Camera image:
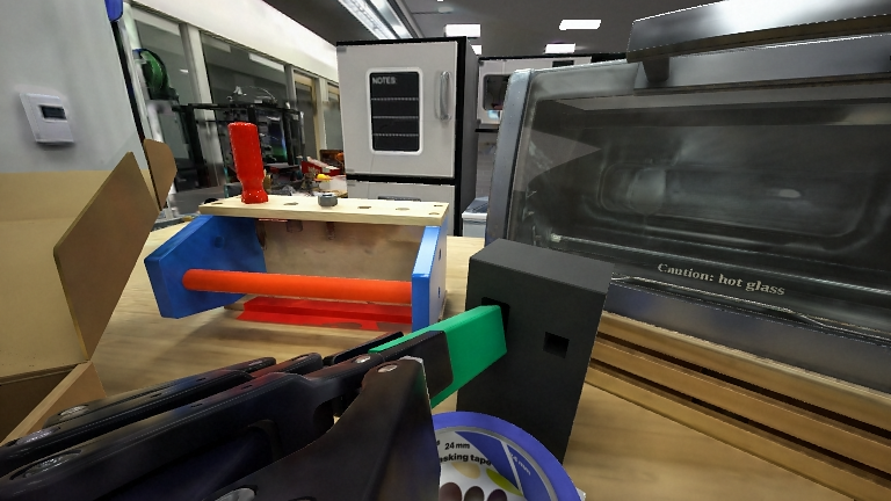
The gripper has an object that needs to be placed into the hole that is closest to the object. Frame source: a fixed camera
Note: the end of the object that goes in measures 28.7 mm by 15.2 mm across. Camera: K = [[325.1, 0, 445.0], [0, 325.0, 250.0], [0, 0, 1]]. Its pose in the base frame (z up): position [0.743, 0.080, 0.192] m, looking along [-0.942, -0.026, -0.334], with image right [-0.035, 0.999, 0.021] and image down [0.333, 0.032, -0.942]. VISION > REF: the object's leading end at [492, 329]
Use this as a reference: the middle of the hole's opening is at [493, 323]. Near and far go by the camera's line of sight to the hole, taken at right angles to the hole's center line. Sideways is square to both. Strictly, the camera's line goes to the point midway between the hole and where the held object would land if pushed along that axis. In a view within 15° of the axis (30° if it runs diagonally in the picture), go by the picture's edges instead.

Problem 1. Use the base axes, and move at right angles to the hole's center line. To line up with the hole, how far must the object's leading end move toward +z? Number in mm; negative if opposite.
2.1
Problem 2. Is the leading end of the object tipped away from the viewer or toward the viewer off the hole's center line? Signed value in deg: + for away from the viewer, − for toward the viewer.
8.9
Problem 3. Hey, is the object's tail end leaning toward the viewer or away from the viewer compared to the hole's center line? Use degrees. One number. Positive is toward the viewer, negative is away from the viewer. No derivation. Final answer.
8.9
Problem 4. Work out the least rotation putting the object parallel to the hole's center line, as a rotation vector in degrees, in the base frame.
[6, 11, 5]
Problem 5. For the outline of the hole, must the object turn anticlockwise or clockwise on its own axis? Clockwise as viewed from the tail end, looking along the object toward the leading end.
Clockwise
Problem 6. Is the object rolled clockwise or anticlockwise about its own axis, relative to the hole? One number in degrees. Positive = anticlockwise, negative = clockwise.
21.3
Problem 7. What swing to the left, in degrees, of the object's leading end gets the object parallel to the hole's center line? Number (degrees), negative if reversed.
10.3
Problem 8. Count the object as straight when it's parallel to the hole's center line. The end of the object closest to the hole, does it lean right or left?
It leans right.
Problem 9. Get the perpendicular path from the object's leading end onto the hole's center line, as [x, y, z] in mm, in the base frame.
[-0.6, -1.0, 2.1]
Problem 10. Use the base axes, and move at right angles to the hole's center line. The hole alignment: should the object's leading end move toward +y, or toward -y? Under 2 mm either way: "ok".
ok
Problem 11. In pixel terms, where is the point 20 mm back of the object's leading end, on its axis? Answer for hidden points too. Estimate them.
[476, 338]
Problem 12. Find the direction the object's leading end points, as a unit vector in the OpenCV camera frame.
[0.56, -0.05, 0.83]
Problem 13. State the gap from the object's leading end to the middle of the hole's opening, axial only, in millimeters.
3.6
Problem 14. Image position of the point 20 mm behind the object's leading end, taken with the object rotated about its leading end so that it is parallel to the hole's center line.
[477, 346]
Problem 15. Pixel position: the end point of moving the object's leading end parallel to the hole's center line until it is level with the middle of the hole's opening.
[494, 326]
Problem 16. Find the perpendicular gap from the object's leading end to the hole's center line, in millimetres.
2.4
